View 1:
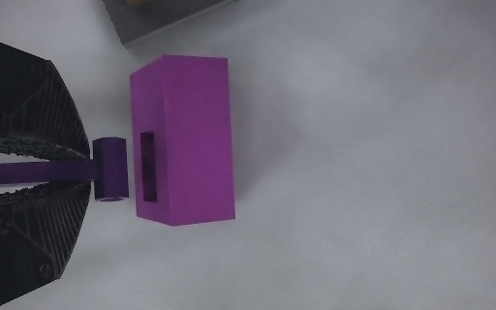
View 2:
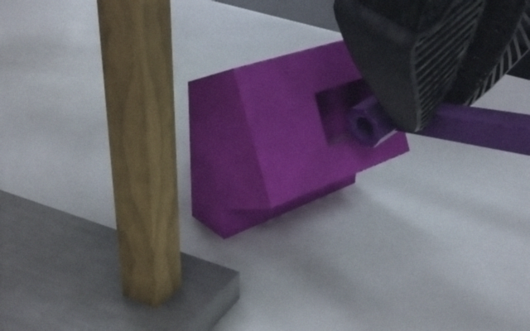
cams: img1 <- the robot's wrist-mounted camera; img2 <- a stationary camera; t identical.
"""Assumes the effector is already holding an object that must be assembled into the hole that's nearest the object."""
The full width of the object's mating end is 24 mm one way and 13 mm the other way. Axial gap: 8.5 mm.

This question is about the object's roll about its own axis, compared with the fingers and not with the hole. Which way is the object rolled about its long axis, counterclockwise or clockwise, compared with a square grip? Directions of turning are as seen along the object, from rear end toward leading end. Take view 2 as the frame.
Counterclockwise
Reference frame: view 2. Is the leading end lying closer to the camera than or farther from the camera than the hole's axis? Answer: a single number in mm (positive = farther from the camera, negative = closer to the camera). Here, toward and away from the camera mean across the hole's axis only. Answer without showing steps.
0.5
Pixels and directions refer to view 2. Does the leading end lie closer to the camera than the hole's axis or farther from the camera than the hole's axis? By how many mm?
Farther, 0.5 mm
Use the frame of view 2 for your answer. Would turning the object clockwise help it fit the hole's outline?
Yes.
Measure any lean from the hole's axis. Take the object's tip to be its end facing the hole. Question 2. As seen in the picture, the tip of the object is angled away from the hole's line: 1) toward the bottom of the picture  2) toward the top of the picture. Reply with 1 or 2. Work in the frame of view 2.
2
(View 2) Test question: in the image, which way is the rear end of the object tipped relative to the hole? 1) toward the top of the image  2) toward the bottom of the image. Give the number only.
2
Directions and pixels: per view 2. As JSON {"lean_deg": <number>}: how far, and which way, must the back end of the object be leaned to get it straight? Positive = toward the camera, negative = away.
{"lean_deg": 1.6}
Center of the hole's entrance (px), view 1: (148, 167)
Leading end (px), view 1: (127, 169)
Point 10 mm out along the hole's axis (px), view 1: (124, 168)
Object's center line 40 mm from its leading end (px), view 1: (20, 174)
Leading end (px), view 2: (372, 109)
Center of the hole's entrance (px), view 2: (352, 109)
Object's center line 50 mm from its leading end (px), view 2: (509, 131)
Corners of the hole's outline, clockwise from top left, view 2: (313, 93), (375, 74), (387, 124), (327, 146)
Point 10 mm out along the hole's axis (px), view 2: (373, 105)
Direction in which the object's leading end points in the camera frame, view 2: [-0.63, -0.18, 0.75]
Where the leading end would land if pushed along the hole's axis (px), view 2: (353, 112)
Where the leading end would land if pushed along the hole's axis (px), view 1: (147, 168)
